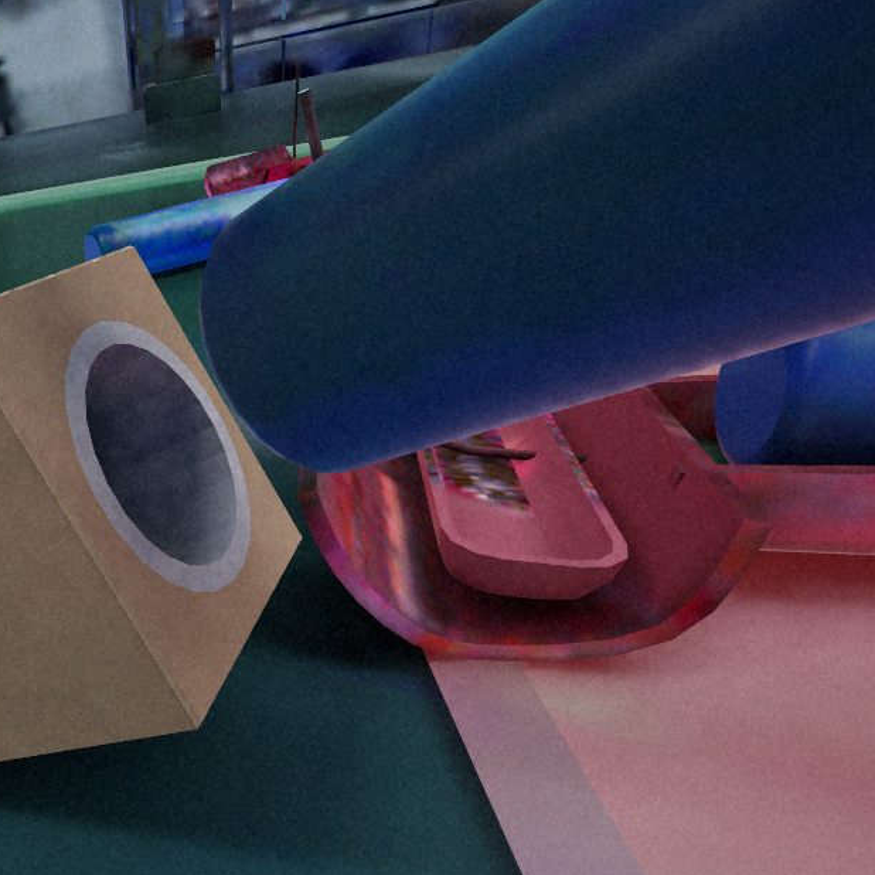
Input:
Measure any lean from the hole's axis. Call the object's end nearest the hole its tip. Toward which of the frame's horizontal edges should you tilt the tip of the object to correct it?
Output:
Toward the bottom edge
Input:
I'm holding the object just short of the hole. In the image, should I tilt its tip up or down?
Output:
Down
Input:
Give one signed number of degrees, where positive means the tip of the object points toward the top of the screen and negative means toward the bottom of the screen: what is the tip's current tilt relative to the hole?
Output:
3
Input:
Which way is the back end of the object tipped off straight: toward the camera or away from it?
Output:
The back end is tipped toward the camera.
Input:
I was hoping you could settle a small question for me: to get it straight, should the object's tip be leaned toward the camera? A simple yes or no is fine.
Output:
Yes
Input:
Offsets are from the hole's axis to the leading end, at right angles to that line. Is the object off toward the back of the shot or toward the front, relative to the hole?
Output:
Toward the front
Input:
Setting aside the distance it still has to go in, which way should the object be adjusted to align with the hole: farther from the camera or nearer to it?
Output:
Farther
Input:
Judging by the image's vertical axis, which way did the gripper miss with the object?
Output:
Up
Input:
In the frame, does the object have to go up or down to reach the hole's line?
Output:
It has to go down in the frame.
